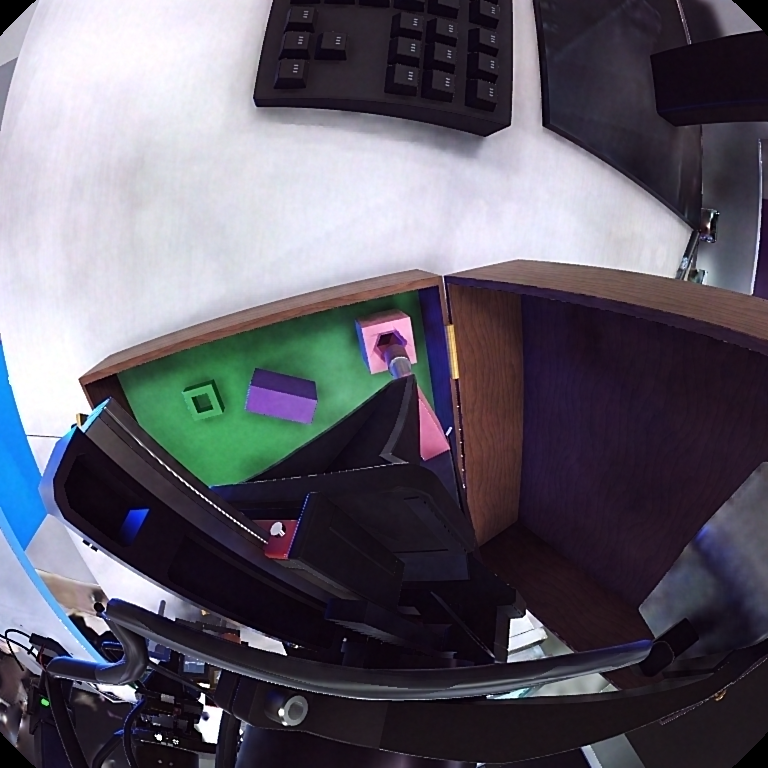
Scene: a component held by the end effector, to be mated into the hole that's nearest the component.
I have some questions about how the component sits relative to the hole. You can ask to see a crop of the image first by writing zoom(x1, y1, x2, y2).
zoom(340, 300, 440, 400)
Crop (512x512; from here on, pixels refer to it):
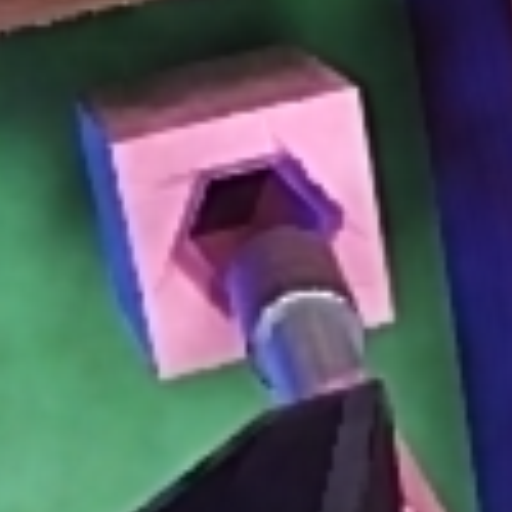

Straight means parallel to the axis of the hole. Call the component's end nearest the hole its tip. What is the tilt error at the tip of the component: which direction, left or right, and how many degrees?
Right, 4.6°

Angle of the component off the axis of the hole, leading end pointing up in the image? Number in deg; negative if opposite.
10.1

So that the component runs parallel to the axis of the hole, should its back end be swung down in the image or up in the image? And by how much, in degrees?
Up, 10.1 deg

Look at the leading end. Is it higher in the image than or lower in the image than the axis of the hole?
Lower

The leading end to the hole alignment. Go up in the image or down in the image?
Up

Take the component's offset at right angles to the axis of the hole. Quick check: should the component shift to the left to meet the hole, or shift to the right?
It should shift to the left.

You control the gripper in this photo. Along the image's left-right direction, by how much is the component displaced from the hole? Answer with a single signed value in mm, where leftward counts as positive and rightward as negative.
-1.4 mm

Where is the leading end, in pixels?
[283, 275]

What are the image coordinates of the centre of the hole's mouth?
[256, 235]

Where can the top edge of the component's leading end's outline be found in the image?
[285, 225]

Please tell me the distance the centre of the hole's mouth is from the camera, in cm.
18.8 cm

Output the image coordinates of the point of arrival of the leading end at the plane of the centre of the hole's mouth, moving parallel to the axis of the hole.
[270, 260]
